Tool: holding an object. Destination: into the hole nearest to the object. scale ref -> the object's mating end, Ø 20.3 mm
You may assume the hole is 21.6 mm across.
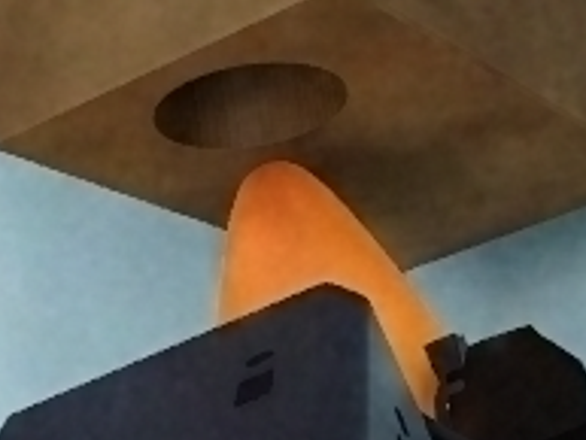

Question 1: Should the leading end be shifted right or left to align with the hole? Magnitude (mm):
Left, 0.9 mm
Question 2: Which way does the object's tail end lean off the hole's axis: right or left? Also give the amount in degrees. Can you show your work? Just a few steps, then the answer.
Leading end at [268, 165]
10 mm back along its center line: [291, 244]
If it were straight, that would be at [280, 247]
The difference has a component of 11.2 px right
At about 9.01 px/mm, that's 11.2 / 9.01 = 1.2 mm
Its tail end leans asin(1.2 / 10) = 7° that way, so its leading end points left
=> Right, 7 deg
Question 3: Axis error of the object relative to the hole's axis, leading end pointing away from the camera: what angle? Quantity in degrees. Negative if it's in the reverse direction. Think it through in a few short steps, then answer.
If it were straight, the object would be seen about 67° from end-on
It's seen about 67° from end-on
Its tail end leans 67 - 67 = 0°
=> 0
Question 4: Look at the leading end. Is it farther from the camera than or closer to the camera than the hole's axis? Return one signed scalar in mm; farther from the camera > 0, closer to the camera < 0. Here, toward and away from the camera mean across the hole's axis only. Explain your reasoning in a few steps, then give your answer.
Leading end at [268, 165], hole at [251, 107]
Gap along the axis ≈ 3.6 mm
Pushed straight in, it lands at [263, 136]
Its miss has a component of 30.4 px farther from the camera
Scale that way ≈ 3.65 px/mm
Offset = 30.4 / 3.65 = 8.3 mm
=> 8.3
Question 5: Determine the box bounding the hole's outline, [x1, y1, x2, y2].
[153, 62, 347, 148]
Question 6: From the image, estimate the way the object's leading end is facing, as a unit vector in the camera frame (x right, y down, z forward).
[-0.26, -0.88, 0.40]
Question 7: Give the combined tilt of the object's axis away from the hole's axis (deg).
7 deg
